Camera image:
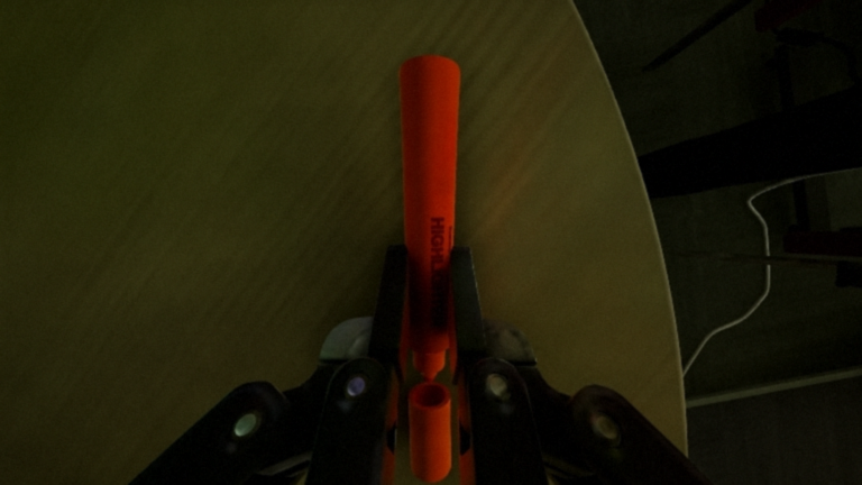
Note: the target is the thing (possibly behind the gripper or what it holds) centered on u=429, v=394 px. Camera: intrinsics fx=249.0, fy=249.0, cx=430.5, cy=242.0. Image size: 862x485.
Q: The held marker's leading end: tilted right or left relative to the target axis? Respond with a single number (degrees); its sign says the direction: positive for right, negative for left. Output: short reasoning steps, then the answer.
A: Leading end at (428, 384)
50 mm back along its center line: (429, 255)
If it were straight, that would be at (426, 252)
The difference has a component of 3.0 px right
At about 2.84 px/mm, that's 3.0 / 2.84 = 1.1 mm
Its rear end leans asin(1.1 / 50) = 1° that way, so its leading end points left
Final answer: -1
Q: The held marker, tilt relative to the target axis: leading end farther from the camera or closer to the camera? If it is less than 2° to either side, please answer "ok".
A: Farther
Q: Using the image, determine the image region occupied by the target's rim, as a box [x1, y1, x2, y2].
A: [413, 384, 445, 406]
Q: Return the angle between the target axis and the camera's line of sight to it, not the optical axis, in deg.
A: 55°
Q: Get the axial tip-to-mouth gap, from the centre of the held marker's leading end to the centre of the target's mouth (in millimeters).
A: 4.0 mm
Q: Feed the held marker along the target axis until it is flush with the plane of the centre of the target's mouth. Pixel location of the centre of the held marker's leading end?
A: (429, 394)
